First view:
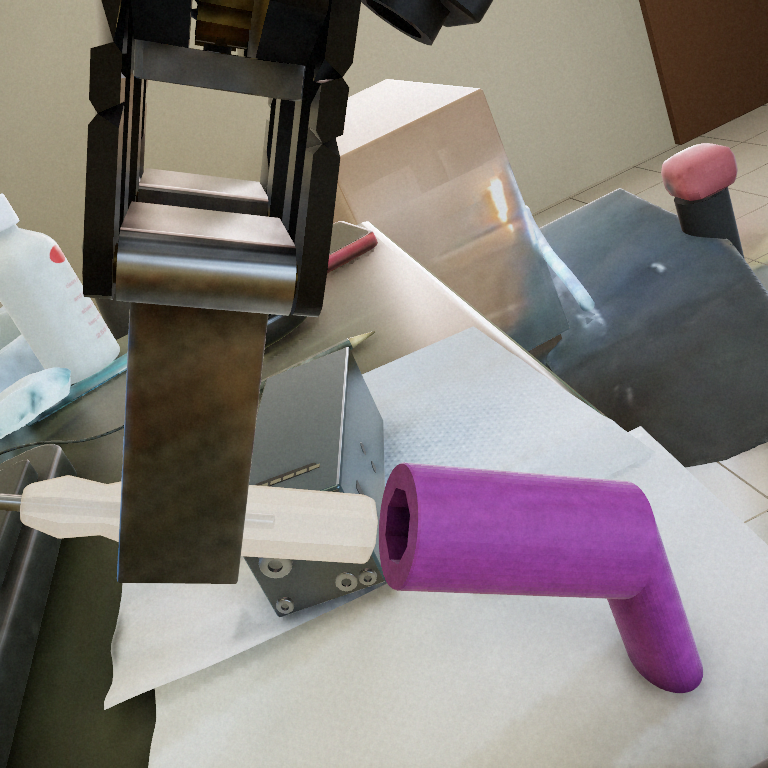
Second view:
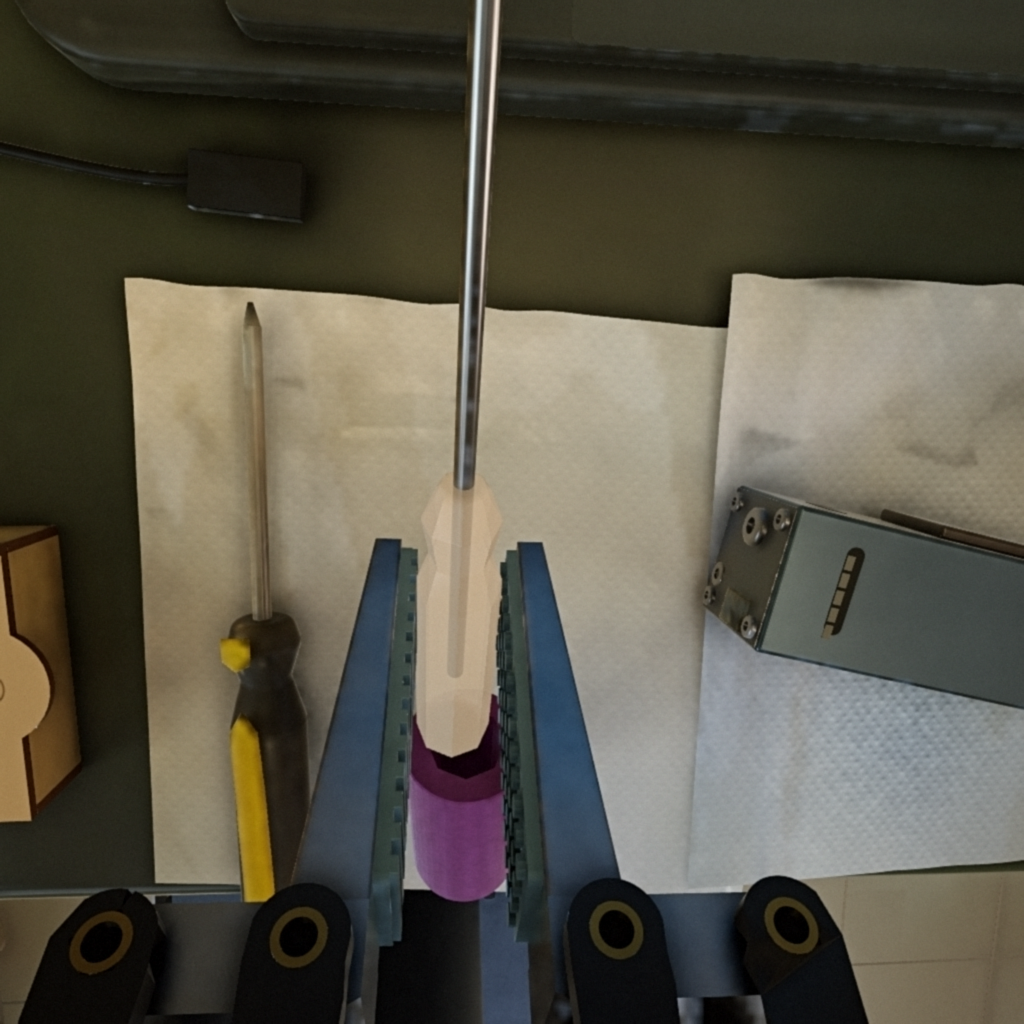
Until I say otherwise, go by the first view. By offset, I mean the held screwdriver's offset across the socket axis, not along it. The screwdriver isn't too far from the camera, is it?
No, it isn't.

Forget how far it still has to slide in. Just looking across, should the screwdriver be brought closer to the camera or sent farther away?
farther away

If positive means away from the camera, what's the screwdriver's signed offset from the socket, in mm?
-3 mm

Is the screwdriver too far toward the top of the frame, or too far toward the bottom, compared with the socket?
Too far toward the bottom

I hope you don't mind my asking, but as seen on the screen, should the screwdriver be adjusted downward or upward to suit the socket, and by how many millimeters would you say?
Upward, 1 mm

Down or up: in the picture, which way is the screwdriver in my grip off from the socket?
down
